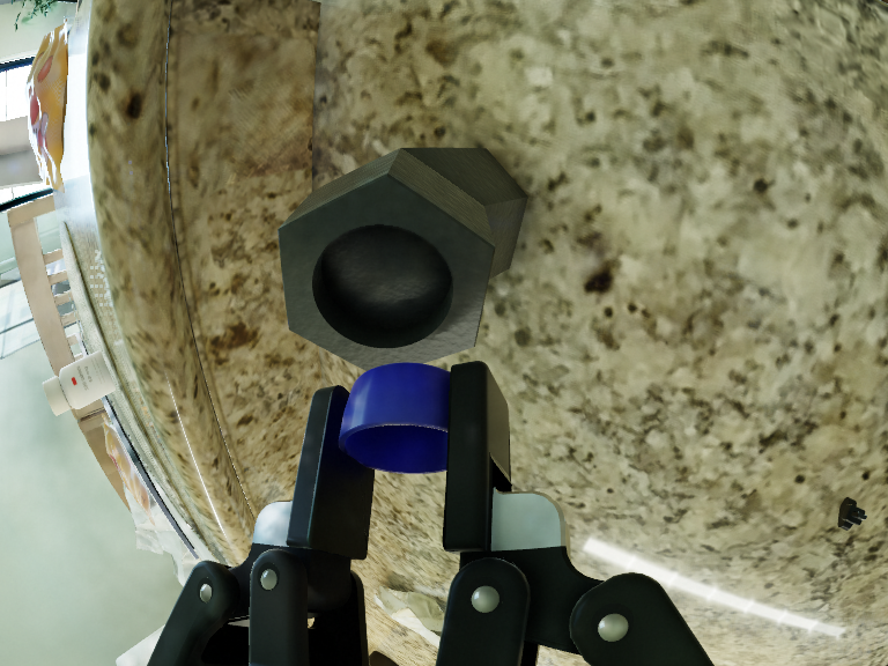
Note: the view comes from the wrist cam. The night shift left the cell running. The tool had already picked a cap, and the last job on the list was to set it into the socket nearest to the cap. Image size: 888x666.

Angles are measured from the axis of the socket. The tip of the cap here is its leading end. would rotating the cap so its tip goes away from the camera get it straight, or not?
yes

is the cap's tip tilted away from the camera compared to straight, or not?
no

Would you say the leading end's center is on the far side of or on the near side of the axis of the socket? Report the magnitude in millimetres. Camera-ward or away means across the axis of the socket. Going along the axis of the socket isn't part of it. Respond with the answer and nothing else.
15 mm to the far side
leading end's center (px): (411, 392)
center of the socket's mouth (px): (381, 292)
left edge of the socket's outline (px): (310, 282)
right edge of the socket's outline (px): (452, 303)
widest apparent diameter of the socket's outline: 141 px
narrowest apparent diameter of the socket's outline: 122 px
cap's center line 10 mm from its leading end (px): (408, 431)
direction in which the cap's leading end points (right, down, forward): [0.02, -0.79, 0.62]
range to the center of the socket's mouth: 9.9 cm
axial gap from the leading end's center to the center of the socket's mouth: 18 mm
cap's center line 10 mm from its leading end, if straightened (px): (409, 425)
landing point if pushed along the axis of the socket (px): (415, 344)
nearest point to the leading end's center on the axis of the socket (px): (370, 337)
